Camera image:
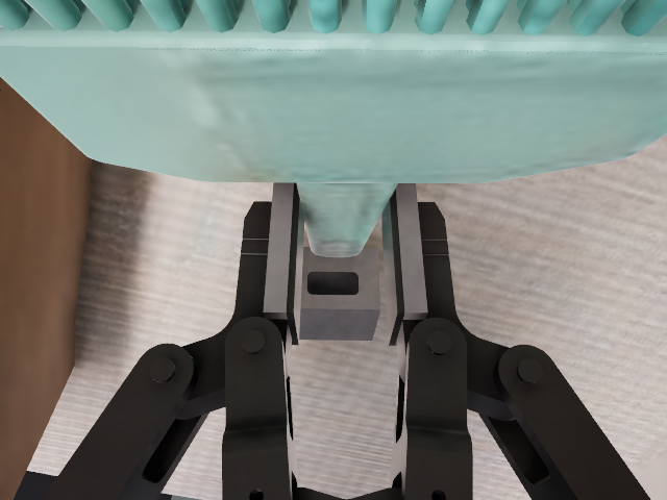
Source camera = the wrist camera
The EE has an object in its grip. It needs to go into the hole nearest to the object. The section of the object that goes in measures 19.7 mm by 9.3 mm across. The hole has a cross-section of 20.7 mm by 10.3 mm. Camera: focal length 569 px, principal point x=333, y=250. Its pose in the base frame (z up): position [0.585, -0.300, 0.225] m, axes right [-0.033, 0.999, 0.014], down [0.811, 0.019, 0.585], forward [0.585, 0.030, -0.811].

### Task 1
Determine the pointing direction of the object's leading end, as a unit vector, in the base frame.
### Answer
[0.75, 0.01, -0.66]
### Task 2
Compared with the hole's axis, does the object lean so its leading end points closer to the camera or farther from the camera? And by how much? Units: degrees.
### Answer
16 deg farther
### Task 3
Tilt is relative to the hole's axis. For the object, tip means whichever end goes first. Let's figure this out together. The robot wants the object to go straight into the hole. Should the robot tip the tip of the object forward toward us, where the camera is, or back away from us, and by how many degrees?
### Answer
Forward toward us, 16 degrees.
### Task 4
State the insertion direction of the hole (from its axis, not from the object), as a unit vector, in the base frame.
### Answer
[0.90, 0.00, -0.43]
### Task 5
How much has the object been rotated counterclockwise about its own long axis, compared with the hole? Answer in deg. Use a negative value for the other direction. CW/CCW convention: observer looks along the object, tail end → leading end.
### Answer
0
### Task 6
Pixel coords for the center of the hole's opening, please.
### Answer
x=333, y=283
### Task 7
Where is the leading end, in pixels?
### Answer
x=336, y=245
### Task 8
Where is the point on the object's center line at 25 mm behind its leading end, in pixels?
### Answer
x=338, y=227
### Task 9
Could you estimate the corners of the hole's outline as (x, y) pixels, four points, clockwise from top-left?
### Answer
x=307, y=271, x=358, y=272, x=358, y=295, x=307, y=294
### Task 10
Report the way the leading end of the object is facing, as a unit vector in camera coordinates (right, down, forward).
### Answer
[-0.03, 0.22, 0.97]
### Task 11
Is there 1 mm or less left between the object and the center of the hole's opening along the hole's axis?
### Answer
No
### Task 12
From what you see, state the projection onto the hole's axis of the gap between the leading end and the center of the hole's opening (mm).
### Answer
30.7
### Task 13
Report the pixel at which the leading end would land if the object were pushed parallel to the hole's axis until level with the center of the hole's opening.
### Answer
x=333, y=282
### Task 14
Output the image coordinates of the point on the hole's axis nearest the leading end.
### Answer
x=336, y=246
